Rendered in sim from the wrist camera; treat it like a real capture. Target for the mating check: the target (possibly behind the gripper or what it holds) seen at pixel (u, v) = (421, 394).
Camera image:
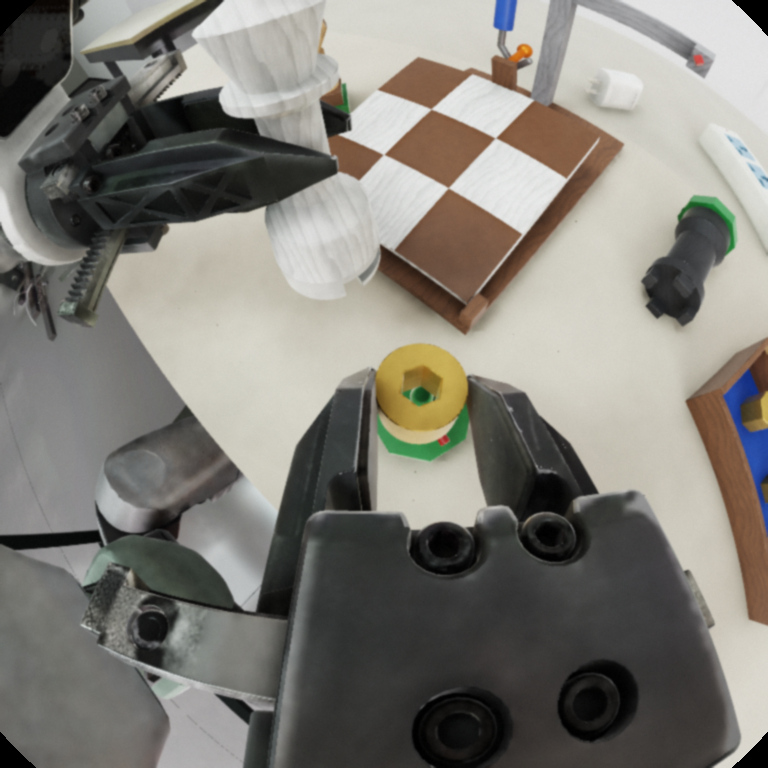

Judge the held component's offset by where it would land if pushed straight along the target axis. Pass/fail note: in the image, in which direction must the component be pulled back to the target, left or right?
Right
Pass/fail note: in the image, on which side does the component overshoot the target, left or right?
Left
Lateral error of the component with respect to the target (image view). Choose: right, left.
Left
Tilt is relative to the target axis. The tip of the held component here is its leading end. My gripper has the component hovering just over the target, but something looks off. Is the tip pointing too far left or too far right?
Too far left.
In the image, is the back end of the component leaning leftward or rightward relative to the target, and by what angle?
Rightward, 3°
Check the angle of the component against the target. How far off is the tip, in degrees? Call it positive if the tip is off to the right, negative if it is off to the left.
-3°
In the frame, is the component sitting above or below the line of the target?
Below
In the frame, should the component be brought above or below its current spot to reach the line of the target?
Above
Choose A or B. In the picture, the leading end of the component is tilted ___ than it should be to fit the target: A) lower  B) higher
A
